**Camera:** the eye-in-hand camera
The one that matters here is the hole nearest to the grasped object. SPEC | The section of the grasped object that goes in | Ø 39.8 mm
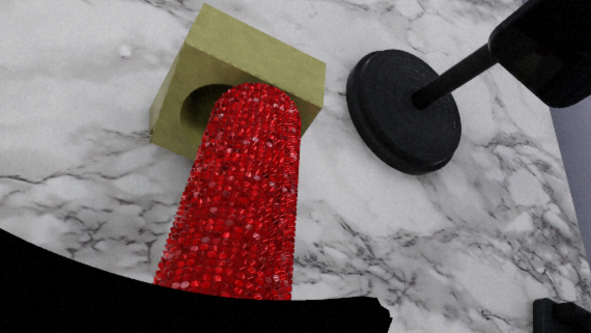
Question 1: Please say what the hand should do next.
Tilt the grasped object's tail end 5 degrees to the far side, pivoting on its leading end. Shift the grasped object 13.8 mm left and 9.1 mm to the far side. Then guide it straight in.
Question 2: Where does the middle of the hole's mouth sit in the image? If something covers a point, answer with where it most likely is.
[223, 123]
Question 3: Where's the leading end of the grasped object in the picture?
[256, 120]
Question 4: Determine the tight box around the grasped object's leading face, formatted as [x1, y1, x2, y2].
[214, 81, 299, 156]
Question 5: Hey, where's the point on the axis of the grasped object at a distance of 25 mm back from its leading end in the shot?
[249, 153]
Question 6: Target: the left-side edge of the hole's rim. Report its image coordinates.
[180, 111]
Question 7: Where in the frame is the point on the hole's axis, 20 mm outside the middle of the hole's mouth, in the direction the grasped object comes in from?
[215, 151]
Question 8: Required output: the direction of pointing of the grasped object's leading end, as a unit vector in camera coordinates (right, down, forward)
[0.13, -0.67, 0.73]
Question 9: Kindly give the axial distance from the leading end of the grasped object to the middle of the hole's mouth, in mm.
3.8 mm
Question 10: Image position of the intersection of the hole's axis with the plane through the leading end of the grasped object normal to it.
[222, 128]
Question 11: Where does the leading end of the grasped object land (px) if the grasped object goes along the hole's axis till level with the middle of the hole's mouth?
[257, 115]
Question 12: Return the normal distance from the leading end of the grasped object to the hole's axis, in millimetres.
16.6 mm
